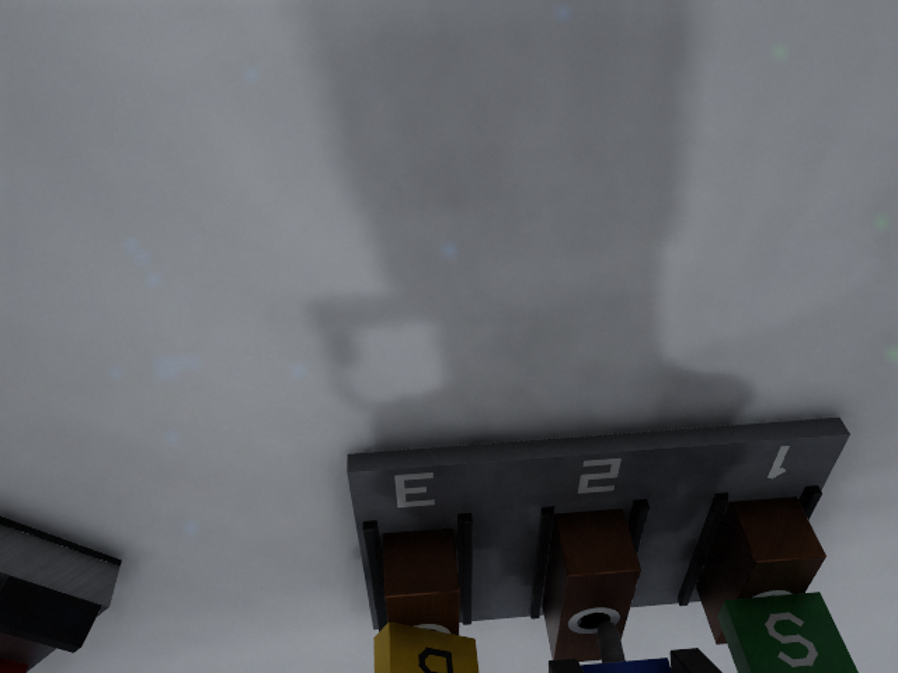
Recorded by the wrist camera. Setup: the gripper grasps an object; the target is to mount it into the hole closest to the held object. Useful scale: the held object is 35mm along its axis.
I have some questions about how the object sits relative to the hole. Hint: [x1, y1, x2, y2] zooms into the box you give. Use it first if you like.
[530, 523, 680, 673]
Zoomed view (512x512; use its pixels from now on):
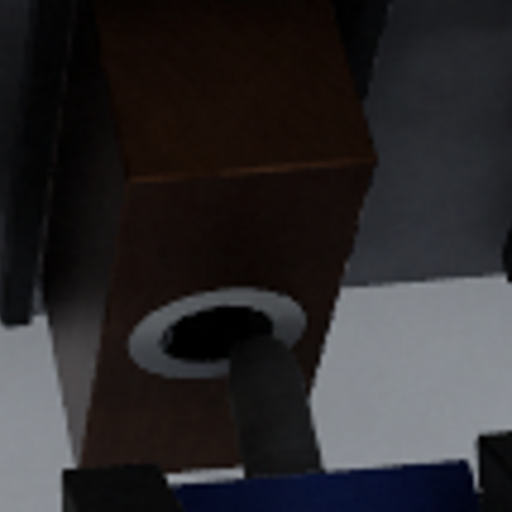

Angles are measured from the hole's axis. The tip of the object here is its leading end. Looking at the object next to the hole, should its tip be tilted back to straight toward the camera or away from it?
Its tip should be tilted back away from the camera.

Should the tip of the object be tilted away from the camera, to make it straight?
Yes

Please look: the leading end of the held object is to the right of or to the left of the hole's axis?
right

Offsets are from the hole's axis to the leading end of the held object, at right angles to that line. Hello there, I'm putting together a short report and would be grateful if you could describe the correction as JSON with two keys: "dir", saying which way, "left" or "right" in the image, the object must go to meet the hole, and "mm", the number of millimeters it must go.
{"dir": "left", "mm": 3}

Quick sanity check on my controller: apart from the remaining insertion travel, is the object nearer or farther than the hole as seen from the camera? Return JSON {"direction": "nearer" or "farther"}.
{"direction": "farther"}

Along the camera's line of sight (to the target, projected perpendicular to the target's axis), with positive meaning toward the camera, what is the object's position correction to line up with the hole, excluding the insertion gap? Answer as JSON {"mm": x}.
{"mm": 2}

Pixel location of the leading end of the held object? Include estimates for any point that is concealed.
(257, 345)

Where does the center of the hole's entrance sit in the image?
(217, 334)

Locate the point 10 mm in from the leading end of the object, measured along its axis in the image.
(285, 477)

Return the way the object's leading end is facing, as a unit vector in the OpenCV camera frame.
[-0.08, -0.76, 0.64]

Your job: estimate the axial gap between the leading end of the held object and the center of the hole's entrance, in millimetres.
1

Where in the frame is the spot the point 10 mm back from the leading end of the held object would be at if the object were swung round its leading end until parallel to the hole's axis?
(288, 470)

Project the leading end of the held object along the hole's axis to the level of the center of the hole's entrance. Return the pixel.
(255, 337)

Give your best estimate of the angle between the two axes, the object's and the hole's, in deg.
8
